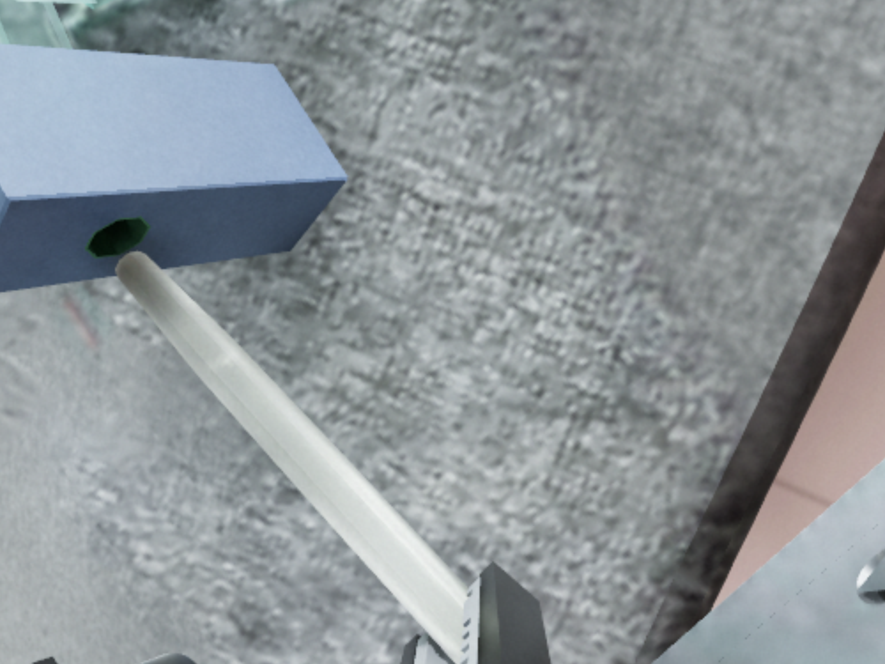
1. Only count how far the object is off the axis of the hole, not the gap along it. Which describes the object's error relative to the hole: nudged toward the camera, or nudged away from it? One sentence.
It's nudged away from the camera.
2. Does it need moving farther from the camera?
No.
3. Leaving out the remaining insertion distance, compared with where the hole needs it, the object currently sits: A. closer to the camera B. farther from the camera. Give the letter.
B
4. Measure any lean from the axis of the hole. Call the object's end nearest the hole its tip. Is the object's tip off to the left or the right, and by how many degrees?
The left, 10.5°
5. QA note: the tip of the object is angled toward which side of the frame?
Left
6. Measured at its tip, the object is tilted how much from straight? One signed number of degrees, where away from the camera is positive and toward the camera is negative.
+2.7°
